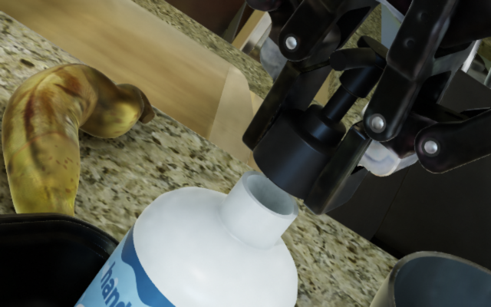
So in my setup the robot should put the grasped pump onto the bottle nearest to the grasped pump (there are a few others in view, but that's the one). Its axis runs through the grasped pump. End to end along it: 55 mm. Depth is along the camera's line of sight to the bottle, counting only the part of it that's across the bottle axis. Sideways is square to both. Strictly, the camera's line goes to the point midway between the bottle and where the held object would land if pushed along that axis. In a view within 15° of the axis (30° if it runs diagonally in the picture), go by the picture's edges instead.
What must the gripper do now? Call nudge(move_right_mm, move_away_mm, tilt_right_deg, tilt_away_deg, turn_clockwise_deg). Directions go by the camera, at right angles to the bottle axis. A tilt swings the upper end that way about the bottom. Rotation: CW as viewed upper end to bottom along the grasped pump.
nudge(0.4, 2.7, 0, -4, 0)
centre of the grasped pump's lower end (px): (285, 174)
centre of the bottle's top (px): (270, 194)
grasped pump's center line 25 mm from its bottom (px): (327, 119)
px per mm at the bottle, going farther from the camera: 1.3
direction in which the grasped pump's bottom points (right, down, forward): [-0.56, 0.74, 0.37]
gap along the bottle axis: 10.9 mm
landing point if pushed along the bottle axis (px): (267, 196)
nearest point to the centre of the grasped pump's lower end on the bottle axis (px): (287, 172)
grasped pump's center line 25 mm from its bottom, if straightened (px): (326, 121)
